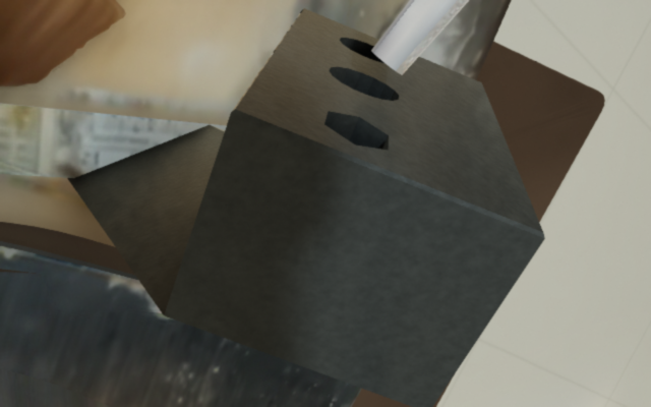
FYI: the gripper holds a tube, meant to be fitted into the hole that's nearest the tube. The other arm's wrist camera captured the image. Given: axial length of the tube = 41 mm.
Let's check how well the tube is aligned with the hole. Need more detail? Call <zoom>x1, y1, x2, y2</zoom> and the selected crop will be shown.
<zoom>300, 0, 480, 180</zoom>
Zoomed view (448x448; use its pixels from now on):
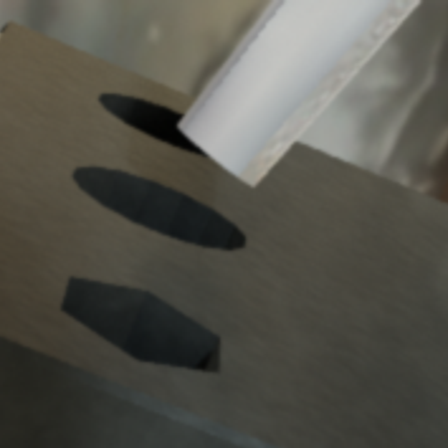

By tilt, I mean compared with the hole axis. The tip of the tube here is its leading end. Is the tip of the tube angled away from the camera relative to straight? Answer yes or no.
no

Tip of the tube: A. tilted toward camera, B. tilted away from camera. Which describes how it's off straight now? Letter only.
A

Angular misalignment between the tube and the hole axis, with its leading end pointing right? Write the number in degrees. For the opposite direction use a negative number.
-16

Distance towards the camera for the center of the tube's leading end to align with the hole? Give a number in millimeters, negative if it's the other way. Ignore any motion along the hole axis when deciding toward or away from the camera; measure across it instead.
-1.1

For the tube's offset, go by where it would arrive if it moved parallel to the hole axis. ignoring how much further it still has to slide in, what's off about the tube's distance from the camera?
it's too close

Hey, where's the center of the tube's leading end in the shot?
(214, 157)

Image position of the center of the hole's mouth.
(160, 207)

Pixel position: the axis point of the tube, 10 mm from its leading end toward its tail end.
(319, 31)

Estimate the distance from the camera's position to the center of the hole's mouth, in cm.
10.6 cm

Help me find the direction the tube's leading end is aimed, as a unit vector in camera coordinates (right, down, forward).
[-0.62, 0.70, 0.36]

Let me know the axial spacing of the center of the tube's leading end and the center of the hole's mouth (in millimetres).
4.8 mm

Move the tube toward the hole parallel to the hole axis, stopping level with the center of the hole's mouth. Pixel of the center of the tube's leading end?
(185, 223)

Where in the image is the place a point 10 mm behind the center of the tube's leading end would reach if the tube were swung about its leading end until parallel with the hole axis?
(280, 8)

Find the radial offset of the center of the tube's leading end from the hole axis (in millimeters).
2.2 mm
